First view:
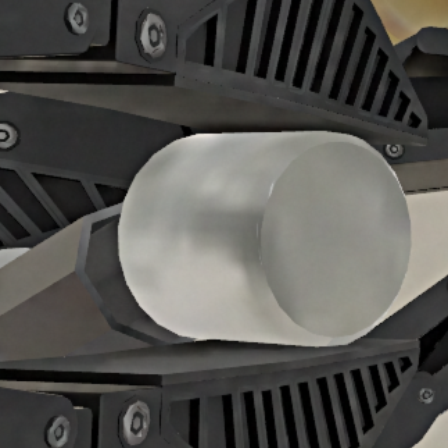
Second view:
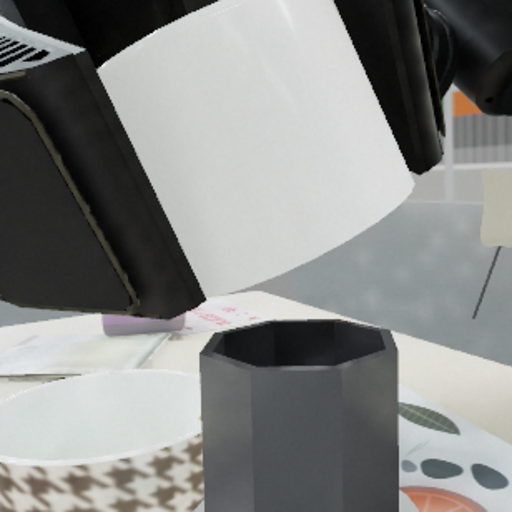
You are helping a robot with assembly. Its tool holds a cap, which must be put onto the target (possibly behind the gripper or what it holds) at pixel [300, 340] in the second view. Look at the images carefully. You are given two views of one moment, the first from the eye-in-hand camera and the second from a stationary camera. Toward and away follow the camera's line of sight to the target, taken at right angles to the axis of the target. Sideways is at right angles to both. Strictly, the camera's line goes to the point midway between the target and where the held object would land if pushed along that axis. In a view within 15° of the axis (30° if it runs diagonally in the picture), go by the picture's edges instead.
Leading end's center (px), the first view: [212, 236]
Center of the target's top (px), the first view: [150, 274]
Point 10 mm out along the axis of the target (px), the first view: [196, 247]
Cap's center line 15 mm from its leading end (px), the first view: [285, 238]
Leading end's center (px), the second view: [300, 233]
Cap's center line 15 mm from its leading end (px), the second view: [244, 121]
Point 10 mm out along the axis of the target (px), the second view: [299, 261]
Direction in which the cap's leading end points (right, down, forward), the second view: [0.43, 0.88, 0.22]
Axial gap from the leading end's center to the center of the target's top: 13 mm
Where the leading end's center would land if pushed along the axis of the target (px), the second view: [302, 340]
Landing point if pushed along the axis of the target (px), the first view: [149, 273]
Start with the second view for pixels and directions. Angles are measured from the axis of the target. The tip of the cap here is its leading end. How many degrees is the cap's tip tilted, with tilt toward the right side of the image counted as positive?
25°
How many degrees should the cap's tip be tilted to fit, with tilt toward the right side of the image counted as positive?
-25°
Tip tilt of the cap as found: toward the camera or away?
As found, the tip is tilted 6° away from the camera.
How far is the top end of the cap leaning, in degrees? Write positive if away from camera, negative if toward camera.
-6°
